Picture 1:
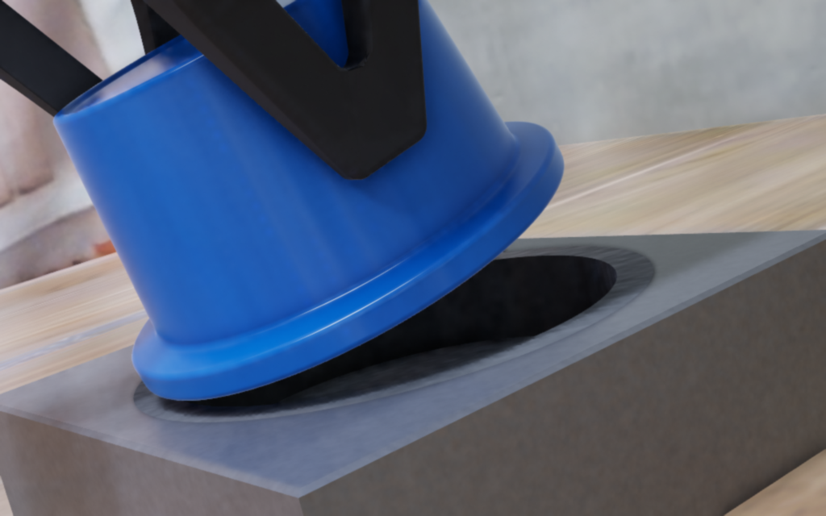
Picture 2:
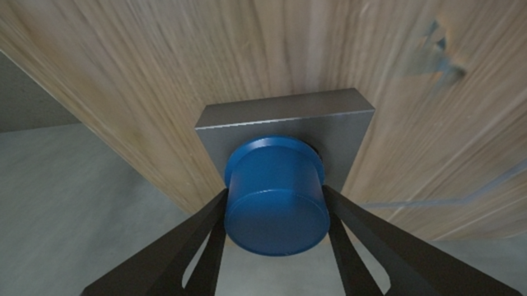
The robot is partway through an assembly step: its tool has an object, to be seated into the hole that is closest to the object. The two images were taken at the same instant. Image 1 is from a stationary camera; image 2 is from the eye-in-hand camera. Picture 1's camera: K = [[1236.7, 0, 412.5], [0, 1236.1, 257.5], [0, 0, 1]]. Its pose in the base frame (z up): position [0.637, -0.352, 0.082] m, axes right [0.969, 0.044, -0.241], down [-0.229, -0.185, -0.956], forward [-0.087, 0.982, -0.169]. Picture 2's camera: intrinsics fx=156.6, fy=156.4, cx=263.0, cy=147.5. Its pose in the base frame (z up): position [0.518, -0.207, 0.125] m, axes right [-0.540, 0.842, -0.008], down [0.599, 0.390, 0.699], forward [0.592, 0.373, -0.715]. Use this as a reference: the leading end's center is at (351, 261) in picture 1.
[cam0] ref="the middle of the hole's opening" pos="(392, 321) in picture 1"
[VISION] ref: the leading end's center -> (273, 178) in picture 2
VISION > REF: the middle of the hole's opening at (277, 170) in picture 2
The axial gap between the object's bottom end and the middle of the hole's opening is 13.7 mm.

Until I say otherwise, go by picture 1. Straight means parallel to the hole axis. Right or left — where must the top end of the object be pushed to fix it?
It must be pushed to the right.
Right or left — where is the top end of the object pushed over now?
It is pushed over to the left.
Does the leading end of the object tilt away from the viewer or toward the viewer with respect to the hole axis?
Away
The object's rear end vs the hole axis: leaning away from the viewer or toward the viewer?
Toward
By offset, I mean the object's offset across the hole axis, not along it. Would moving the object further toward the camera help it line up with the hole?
No
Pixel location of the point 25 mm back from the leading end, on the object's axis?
(282, 137)
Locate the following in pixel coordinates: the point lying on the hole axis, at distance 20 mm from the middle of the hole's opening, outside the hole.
(364, 216)
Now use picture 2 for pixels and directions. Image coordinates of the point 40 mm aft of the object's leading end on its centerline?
(275, 219)
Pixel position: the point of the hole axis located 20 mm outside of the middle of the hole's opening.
(279, 189)
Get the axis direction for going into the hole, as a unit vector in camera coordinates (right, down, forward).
[0.01, -0.70, 0.71]
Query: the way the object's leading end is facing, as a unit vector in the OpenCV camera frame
[0.02, -0.48, 0.88]
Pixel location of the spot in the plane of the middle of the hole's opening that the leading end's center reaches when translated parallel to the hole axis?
(273, 165)
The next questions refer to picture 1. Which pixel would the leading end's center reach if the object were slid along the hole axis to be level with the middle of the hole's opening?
(371, 336)
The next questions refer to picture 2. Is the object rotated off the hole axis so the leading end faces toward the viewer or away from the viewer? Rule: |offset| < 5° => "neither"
Away
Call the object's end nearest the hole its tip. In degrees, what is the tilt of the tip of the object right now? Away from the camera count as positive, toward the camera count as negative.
+16°
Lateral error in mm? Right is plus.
-4 mm
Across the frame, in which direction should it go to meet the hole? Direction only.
right
